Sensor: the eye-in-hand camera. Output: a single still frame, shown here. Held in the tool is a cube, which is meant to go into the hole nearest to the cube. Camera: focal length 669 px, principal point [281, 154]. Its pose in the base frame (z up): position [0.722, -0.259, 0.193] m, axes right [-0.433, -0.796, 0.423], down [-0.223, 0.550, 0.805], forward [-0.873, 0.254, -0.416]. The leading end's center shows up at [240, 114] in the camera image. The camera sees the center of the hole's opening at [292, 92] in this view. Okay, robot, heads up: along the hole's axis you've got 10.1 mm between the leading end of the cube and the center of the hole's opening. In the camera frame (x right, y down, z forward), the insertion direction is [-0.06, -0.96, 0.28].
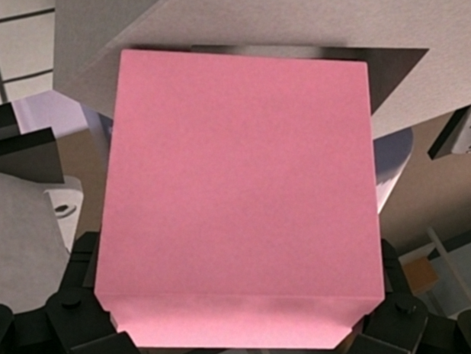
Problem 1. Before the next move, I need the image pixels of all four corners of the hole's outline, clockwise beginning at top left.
[191, 44], [430, 48], [363, 125], [184, 126]
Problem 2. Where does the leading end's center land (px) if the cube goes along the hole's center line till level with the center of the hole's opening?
[238, 86]
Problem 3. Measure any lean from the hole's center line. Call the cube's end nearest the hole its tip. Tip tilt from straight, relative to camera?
10° away from the camera.
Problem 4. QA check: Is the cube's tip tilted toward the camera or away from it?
The tip is tilted 10° away from the camera.
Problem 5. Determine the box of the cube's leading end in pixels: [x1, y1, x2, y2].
[121, 47, 367, 162]
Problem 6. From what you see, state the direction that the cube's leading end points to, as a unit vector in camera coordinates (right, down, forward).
[-0.01, -0.90, 0.43]
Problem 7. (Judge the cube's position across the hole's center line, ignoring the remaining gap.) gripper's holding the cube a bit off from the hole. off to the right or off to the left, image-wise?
to the left
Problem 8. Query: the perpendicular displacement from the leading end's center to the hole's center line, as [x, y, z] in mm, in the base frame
[-15.5, -11.7, 5.2]
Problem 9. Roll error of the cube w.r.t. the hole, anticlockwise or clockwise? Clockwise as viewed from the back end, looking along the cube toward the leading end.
Anticlockwise
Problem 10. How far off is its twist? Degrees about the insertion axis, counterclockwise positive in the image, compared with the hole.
+3
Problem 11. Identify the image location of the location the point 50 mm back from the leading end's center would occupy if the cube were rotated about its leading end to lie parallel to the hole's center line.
[247, 266]
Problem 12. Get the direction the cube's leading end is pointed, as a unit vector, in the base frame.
[-0.17, -0.38, -0.91]
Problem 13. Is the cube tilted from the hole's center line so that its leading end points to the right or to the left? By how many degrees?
Right, 3°
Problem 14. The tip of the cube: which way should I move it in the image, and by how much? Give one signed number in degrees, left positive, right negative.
3°
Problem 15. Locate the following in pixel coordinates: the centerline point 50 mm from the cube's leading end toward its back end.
[237, 260]
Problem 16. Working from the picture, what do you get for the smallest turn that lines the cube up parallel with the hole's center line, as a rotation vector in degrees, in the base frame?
[-1, -9, 4]
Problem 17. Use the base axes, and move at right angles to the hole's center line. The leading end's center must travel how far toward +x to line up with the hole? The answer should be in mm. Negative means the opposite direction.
-15.5
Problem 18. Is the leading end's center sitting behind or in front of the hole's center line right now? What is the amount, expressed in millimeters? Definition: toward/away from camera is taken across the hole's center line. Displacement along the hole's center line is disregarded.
In front, 8.4 mm
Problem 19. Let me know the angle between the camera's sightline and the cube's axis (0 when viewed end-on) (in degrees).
61°
